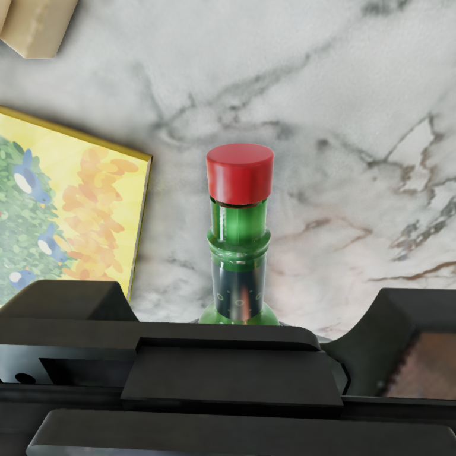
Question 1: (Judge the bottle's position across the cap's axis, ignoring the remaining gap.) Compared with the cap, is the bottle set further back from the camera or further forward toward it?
Further back

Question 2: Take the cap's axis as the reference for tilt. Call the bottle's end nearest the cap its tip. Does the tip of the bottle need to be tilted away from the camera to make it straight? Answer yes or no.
no

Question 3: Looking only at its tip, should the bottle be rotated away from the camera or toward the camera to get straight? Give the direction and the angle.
Toward the camera, 4.2°

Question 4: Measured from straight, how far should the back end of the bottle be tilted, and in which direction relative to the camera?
4.2°, away from the camera
